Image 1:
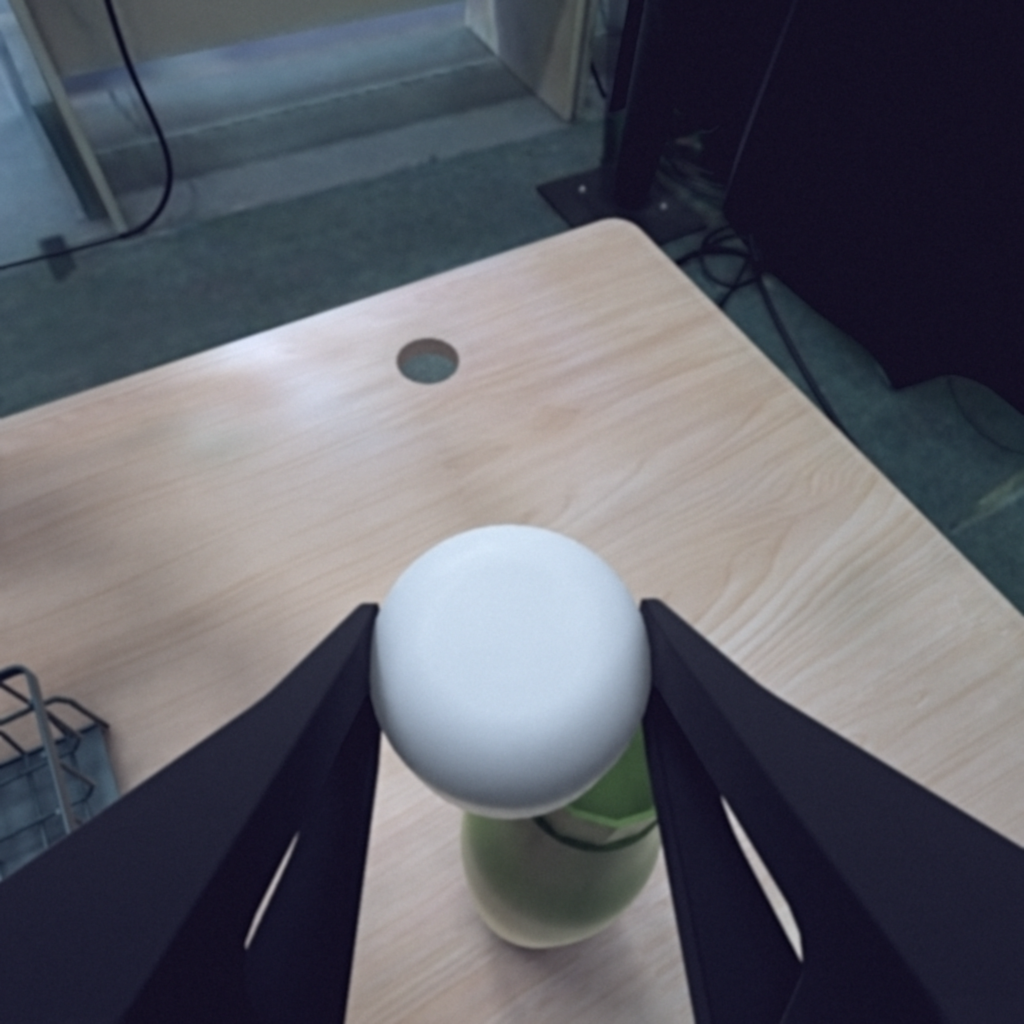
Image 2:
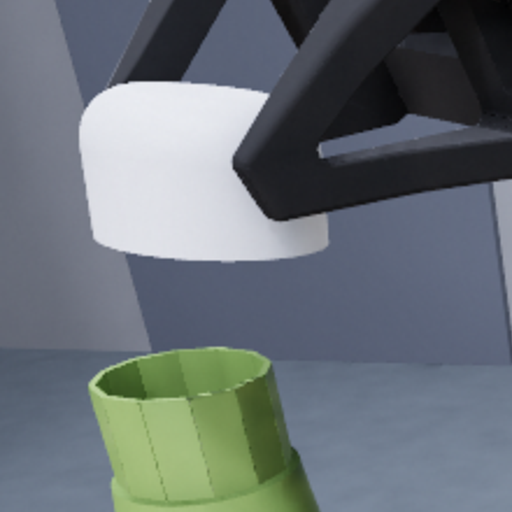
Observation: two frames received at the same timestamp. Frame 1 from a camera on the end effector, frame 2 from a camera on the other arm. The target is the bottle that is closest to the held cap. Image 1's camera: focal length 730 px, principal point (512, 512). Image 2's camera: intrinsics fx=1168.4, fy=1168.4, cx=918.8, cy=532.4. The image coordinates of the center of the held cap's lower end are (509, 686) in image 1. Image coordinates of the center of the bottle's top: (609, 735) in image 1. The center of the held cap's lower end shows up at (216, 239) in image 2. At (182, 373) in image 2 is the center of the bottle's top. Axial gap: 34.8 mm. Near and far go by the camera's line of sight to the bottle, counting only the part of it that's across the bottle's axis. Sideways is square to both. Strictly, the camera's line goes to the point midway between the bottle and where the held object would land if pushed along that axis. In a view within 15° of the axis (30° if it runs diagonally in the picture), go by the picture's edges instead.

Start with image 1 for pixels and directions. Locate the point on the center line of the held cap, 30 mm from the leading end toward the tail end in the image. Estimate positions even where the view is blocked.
(512, 638)
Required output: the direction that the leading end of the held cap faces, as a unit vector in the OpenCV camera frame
[-0.02, 0.44, 0.90]
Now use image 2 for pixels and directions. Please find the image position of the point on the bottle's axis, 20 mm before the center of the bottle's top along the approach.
(160, 290)
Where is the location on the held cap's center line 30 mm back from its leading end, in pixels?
(199, 91)
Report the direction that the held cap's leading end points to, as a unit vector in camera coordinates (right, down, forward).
[-0.12, 0.91, 0.39]
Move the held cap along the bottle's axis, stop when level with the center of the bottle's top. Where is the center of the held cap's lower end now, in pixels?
(252, 391)
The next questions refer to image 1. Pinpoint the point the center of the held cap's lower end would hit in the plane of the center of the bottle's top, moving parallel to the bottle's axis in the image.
(501, 739)
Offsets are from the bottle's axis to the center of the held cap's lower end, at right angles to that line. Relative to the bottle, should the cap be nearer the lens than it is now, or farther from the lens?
Farther
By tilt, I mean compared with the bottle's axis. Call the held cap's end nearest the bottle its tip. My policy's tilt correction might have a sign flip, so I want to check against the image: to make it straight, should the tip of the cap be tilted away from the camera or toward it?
The tip should be tilted toward the camera.
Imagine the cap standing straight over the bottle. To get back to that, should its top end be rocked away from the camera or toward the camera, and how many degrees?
Away from the camera, 6 degrees.
